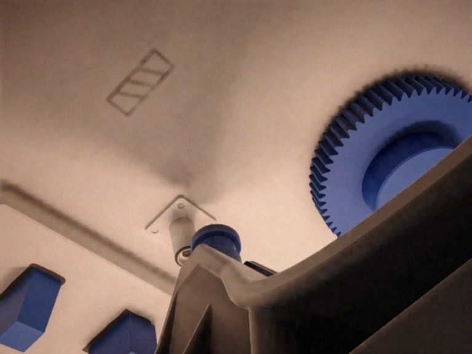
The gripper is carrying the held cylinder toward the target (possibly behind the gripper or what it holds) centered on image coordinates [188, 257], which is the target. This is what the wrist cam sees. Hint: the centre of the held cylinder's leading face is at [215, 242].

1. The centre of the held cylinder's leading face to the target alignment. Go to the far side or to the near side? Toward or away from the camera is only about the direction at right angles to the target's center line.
Far side

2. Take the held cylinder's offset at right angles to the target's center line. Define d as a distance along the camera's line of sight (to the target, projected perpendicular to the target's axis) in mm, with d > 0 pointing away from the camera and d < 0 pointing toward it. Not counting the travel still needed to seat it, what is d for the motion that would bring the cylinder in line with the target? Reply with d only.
5
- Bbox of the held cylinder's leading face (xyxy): [190, 222, 240, 261]
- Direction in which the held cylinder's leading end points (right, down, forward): [-0.11, -0.53, 0.84]
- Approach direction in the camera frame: [-0.23, -0.52, 0.82]
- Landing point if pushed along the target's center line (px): [213, 236]
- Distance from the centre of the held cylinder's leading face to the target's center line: 10 mm
